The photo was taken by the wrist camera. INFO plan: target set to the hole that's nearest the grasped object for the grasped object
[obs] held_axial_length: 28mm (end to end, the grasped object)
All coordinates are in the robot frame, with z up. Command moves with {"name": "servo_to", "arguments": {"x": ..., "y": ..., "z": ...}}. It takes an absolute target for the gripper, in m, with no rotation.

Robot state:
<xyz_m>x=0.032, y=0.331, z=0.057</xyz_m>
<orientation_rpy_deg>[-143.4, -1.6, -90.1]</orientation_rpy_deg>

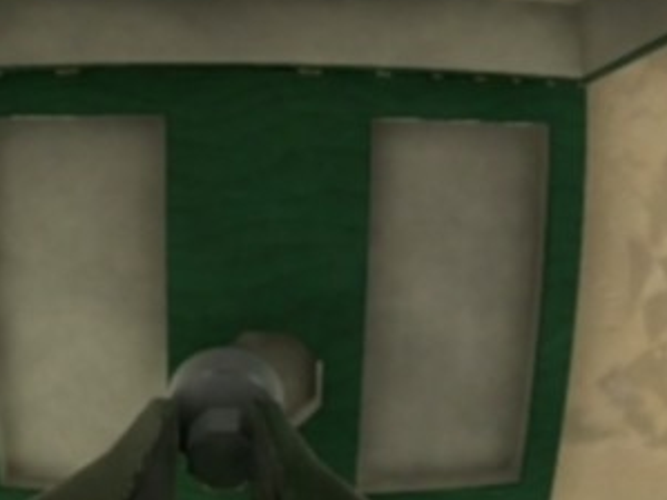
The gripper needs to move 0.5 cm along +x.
{"name": "servo_to", "arguments": {"x": 0.037, "y": 0.331, "z": 0.057}}
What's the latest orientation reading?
[-143.4, -1.6, -90.1]
